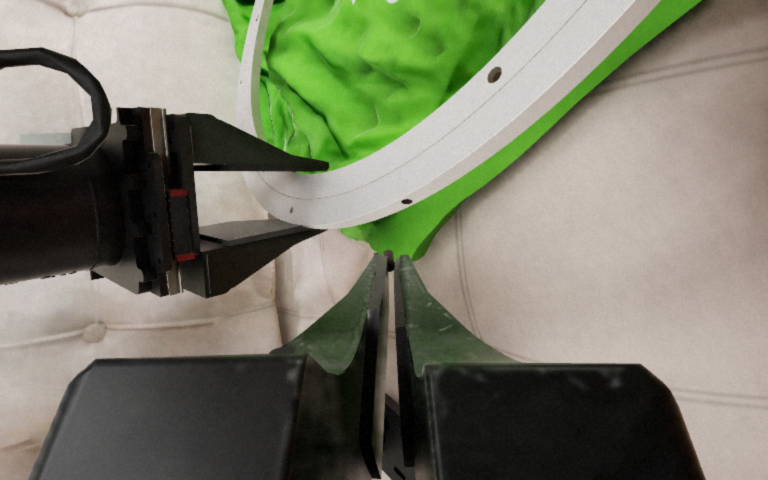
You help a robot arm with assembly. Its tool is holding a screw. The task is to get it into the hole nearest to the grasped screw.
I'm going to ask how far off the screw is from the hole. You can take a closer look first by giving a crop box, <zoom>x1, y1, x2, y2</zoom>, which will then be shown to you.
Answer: <zoom>330, 180, 450, 300</zoom>
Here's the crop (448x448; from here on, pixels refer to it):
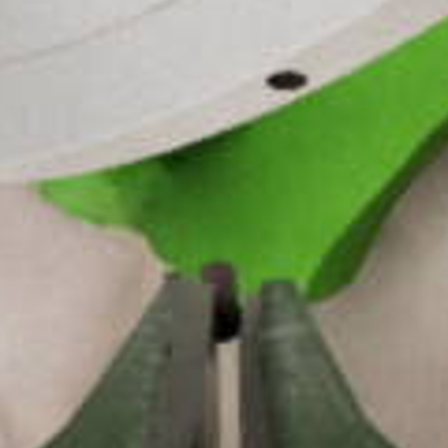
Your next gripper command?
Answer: Tilt the screw's back end 2.4° to the left and 25.8° away from the viewer, pivoting on its leading end. Shift the screw 7.6 mm to the right and 3.4 mm away from the viewer. Then push it straight in.
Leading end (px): (216,276)
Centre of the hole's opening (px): (287,81)
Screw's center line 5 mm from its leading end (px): (219,313)
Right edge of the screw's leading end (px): (238,275)
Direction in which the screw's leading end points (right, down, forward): [-0.04, -0.67, 0.74]
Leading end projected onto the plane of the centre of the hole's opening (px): (213,68)
